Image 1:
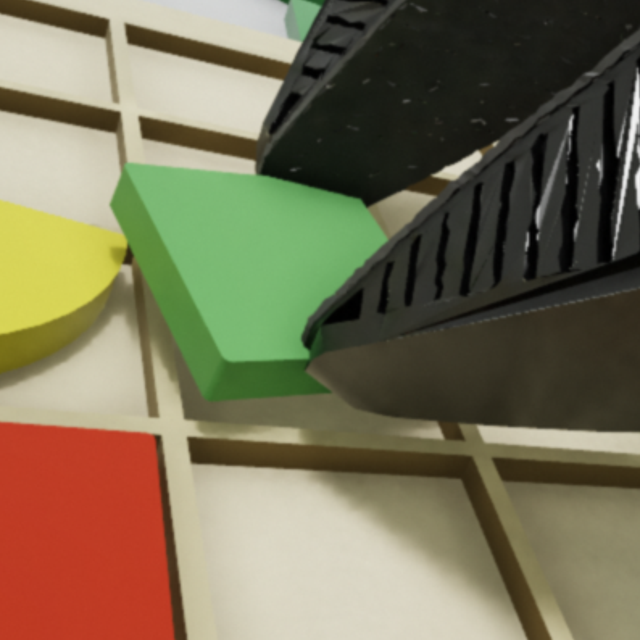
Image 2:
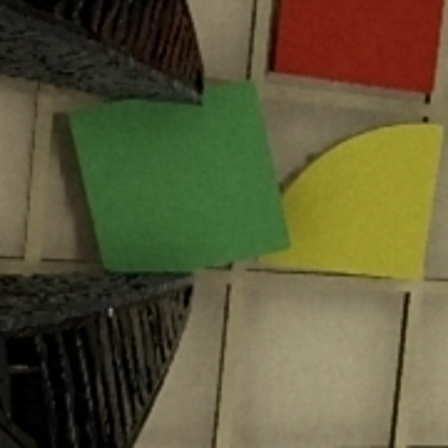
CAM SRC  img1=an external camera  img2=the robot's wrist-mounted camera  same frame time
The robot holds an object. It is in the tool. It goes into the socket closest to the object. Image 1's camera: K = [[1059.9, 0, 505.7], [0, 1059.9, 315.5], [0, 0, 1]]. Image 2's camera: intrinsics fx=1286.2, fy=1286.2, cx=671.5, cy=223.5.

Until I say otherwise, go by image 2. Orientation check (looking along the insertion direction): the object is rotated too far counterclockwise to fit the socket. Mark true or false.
True
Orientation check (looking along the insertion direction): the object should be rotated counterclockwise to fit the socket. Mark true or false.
False
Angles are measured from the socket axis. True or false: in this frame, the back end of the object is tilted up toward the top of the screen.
True
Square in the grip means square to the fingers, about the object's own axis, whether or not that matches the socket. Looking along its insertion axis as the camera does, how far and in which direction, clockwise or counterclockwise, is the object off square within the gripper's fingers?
It's 15° counterclockwise off square in the fingers.
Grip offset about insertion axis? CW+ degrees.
-15°
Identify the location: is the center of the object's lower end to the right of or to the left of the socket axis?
right
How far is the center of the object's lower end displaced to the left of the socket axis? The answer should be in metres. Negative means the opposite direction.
-0.0042
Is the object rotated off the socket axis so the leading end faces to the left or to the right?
right
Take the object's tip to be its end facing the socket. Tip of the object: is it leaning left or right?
Right.
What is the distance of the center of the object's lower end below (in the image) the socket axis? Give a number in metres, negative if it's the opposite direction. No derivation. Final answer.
0.0008
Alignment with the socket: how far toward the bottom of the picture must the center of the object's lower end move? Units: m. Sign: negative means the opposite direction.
-0.0008
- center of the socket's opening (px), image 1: (306, 339)
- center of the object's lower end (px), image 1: (278, 295)
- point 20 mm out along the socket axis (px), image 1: (366, 173)
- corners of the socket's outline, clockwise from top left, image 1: (156, 243), (397, 280), (467, 442), (181, 420)
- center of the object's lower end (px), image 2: (181, 182)
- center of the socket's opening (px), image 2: (147, 175)
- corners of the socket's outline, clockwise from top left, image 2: (55, 72), (250, 94), (233, 271), (38, 261)
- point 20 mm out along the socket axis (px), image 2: (166, 188)
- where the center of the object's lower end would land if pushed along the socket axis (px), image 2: (176, 179)
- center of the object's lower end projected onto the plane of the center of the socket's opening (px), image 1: (266, 333)
